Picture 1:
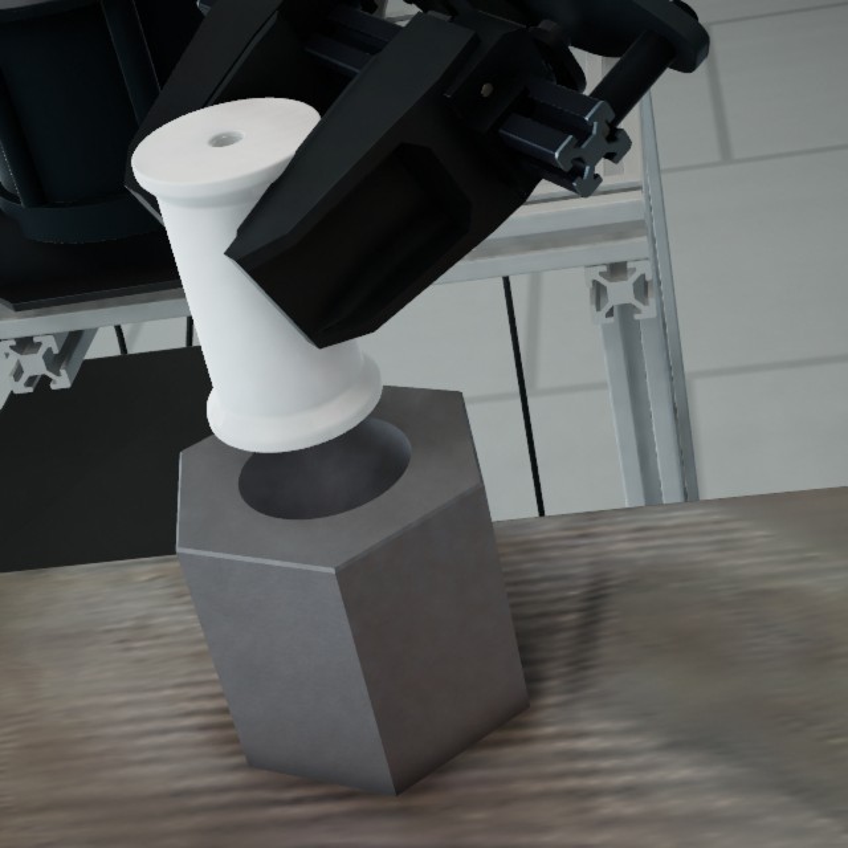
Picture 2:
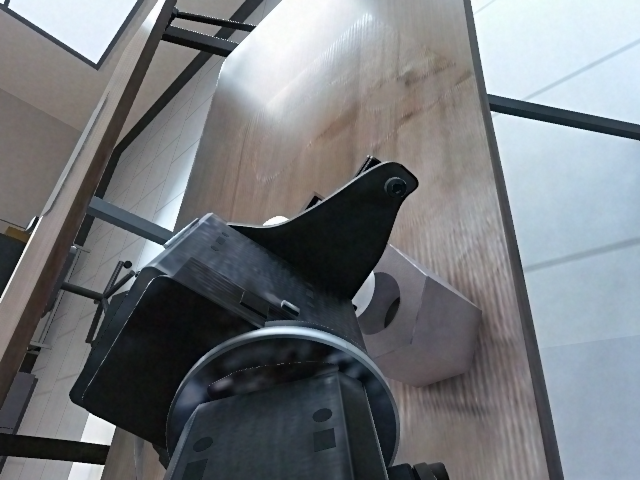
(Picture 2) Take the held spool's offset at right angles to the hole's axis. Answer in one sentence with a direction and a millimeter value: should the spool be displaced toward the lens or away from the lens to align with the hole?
It should be displaced 2.3 mm toward the lens.
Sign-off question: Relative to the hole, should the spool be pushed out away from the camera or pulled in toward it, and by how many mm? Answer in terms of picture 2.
In toward the camera, 2.3 mm
